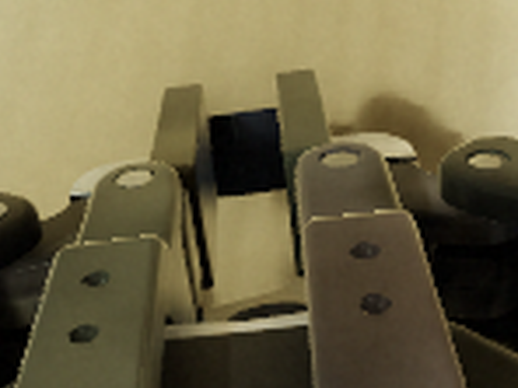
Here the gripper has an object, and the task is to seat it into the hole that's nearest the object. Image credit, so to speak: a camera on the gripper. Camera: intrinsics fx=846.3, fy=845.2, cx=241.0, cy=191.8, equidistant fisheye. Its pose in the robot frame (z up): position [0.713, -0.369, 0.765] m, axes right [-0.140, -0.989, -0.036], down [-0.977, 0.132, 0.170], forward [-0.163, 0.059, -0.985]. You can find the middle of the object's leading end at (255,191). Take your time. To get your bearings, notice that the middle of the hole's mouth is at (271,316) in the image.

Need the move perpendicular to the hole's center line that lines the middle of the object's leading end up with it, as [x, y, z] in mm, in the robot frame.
[0.0, 0.0, 7.2]
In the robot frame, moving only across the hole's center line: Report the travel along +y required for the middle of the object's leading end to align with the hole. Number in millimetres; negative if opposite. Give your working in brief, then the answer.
Move right ≈ -0.3 mm, along [0.00, -1.00, -0.04]
Move farther from the camera ≈ -7.2 mm, along [0.00, 0.04, -1.00]
y: -0.3 × -1.0 + -7.2 × 0.04 = 0.0 mm
So: 0.0
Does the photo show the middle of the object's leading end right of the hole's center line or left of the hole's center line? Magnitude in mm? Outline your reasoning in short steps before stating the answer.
Leading end at (255,191), hole at (271,316)
Gap along the axis ≈ 22.0 mm
Pushed straight in, it lands at (271,305)
Its miss has a component of 1.7 px right
Scale that way ≈ 5.4 px/mm
Offset = 1.7 / 5.4 = 0.3 mm
So: Right, 0.3 mm
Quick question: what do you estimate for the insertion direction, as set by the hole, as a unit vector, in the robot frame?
[-1.00, 0.00, 0.00]
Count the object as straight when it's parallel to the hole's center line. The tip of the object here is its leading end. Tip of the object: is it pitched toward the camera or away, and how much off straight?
Toward, 6°
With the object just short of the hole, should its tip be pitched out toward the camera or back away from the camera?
Back away from the camera
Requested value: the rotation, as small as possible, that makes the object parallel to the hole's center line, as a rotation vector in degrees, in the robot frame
[0, -6, 0]
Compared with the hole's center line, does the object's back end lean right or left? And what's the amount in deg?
0°
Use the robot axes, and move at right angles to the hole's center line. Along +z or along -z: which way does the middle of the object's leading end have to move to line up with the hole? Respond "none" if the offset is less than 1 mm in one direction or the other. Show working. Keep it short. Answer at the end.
Move right ≈ -0.3 mm, along [0.00, -1.00, -0.04]
Move farther from the camera ≈ -7.2 mm, along [0.00, 0.04, -1.00]
z: -0.3 × -0.04 + -7.2 × -1.0 = 7.2 mm
So: +z
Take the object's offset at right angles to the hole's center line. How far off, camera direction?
7.2 mm too far from the camera.
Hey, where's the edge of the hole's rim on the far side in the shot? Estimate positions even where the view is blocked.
(269,303)
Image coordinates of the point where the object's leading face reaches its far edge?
(255,189)
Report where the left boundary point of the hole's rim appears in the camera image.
(226,323)
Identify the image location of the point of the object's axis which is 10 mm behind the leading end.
(248,137)
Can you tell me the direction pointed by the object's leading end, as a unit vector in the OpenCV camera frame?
[0.14, 0.99, 0.05]
